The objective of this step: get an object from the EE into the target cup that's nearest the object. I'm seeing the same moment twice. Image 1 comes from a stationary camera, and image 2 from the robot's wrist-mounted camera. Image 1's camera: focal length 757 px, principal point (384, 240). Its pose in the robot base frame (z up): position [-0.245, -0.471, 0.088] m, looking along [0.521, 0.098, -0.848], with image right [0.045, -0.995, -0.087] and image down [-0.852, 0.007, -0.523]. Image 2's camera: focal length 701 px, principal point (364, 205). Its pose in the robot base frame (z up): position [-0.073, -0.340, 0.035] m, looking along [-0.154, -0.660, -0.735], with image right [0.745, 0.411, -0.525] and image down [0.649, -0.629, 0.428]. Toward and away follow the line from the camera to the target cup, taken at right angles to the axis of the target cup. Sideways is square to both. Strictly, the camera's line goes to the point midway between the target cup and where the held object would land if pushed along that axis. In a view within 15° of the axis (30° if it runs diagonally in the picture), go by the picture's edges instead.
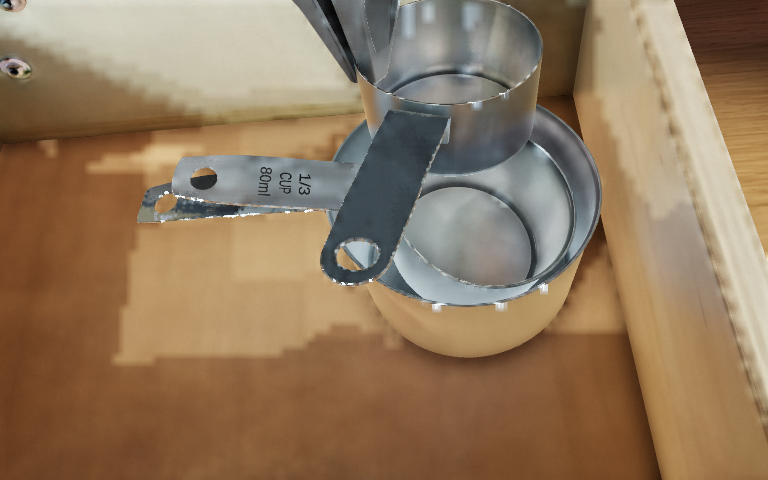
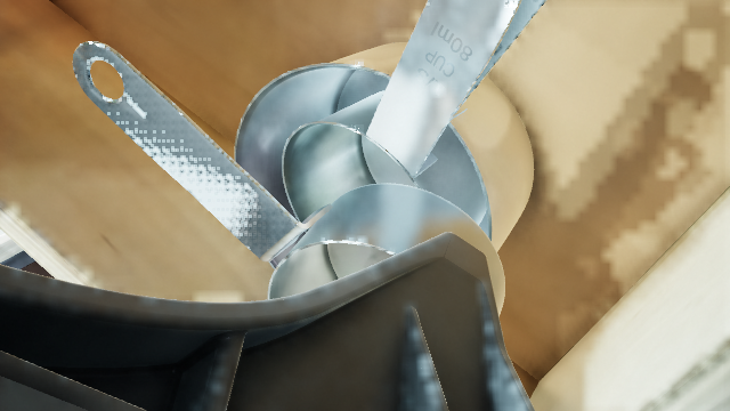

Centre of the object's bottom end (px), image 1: (450, 124)
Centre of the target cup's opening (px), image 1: (460, 186)
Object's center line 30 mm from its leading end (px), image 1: (450, 44)
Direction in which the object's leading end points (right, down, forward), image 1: [0.07, 0.67, 0.74]
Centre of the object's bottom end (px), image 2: (408, 263)
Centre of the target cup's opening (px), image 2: (354, 210)
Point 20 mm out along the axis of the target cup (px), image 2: (312, 244)
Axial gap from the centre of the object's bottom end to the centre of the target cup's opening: 4.5 mm
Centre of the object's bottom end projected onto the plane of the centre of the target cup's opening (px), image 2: (416, 255)
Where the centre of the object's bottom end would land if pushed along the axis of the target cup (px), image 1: (451, 133)
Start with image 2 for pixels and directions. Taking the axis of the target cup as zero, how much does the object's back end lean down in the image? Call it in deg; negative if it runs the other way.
+11
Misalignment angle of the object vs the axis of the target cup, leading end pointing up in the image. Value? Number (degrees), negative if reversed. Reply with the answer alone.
+11
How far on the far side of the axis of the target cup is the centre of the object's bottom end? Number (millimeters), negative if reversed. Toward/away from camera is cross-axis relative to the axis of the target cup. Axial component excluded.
-6.4
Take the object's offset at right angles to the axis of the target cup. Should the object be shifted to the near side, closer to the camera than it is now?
No
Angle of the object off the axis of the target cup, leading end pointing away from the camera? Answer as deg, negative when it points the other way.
+1
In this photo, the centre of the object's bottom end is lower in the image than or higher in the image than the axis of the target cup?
Lower
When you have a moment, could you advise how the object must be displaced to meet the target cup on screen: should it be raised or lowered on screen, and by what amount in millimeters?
Raised, 20.8 mm
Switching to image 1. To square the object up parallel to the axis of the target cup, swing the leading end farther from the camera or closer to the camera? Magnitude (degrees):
Farther, 11°
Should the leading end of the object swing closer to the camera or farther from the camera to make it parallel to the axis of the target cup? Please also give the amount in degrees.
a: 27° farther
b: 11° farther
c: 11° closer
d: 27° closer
b
